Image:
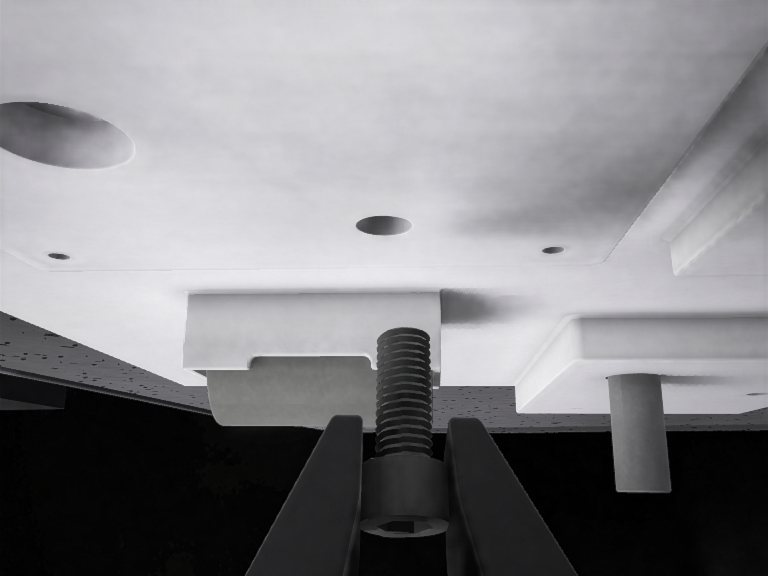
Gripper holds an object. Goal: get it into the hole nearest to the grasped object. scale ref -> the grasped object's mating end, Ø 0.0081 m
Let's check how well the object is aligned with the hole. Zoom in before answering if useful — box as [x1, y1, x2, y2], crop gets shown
[160, 176, 560, 576]
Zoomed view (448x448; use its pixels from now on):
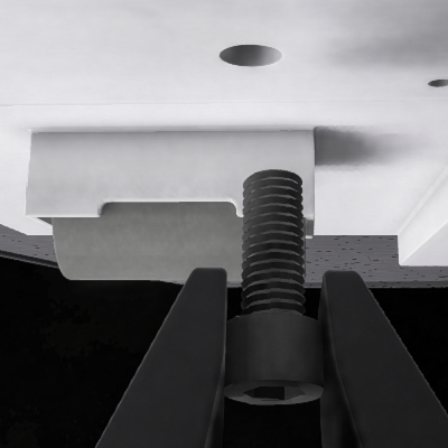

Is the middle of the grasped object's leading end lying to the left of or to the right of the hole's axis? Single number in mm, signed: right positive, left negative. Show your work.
Leading end at (272, 182), hole at (251, 56)
Gap along the axis ≈ 18.4 mm
Pushed straight in, it lands at (272, 56)
Its miss has a component of 21.8 px right
Scale that way ≈ 6.95 px/mm
Offset = 21.8 / 6.95 = 3.1 mm
=> 3.1

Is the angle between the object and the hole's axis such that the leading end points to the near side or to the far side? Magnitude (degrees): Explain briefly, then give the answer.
If it were straight, the object would be seen about 78° from end-on
It's seen about 63° from end-on
Its back end leans 78 - 63 = 15° to the near side, so its leading end points to the far side
=> Far side, 15°

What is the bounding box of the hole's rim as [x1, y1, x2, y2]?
[220, 45, 281, 67]

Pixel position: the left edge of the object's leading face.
(242, 181)

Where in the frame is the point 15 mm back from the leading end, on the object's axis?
(273, 287)

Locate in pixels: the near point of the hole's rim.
(250, 45)

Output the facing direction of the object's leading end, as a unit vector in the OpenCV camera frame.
[0.01, -0.86, 0.52]

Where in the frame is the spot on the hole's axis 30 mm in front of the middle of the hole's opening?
(249, 267)

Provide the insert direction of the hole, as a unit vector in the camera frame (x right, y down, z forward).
[0.01, -0.96, 0.27]

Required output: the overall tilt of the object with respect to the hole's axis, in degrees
16°
